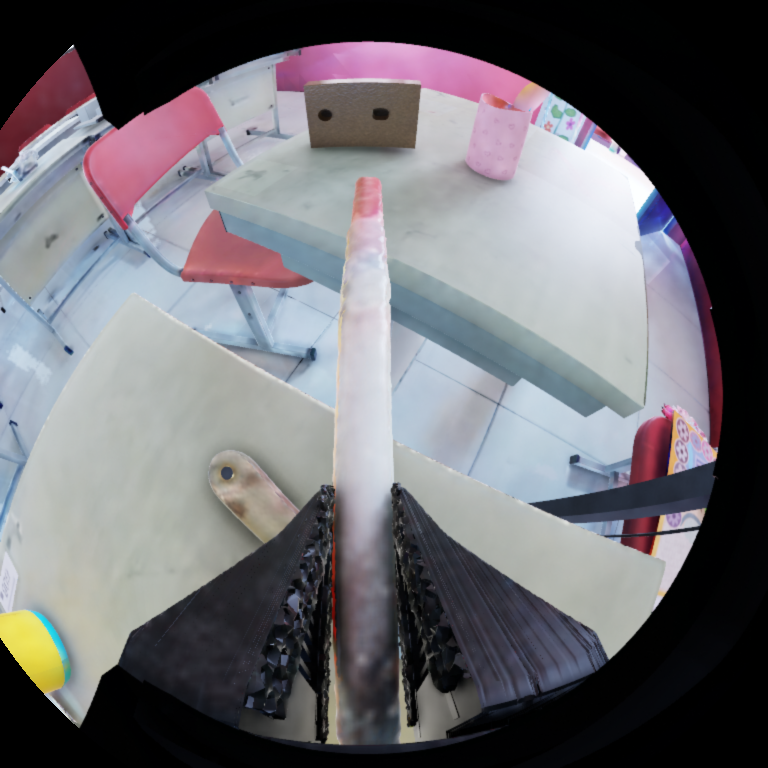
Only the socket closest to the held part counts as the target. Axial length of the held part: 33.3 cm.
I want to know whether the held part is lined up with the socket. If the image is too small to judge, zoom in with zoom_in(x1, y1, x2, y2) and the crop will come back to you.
zoom_in(280, 70, 450, 240)
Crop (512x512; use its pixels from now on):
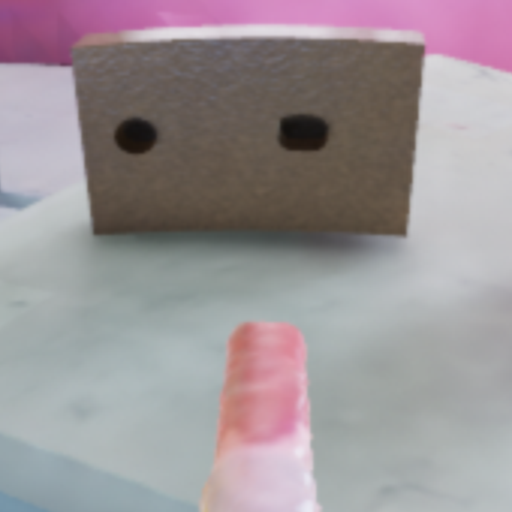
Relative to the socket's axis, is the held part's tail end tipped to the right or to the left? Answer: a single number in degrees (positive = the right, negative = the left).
2
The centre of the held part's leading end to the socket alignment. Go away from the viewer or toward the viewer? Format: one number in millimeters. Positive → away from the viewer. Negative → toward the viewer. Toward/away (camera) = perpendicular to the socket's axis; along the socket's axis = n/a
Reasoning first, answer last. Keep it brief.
Leading end at (266, 348), socket at (302, 133)
Gap along the axis ≈ 184.2 mm
Pushed straight in, it lands at (301, 133)
Its miss has a component of 0.2 px away from the viewer
Scale that way ≈ 2.19 px/mm
Offset = 0.2 / 2.19 = 0.1 mm
So: -0.1
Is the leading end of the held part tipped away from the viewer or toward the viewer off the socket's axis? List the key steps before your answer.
If it were straight, the held part would be seen about 31° from end-on
It's seen about 24° from end-on
Its tail end leans 31 - 24 = 7° toward the viewer, so its leading end points away from the viewer
So: Away
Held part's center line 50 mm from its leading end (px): (262, 444)
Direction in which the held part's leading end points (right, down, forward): [-0.02, -0.87, 0.50]
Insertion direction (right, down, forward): [0.04, -0.91, 0.40]
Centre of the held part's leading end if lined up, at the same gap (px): (267, 348)
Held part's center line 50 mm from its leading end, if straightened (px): (249, 465)
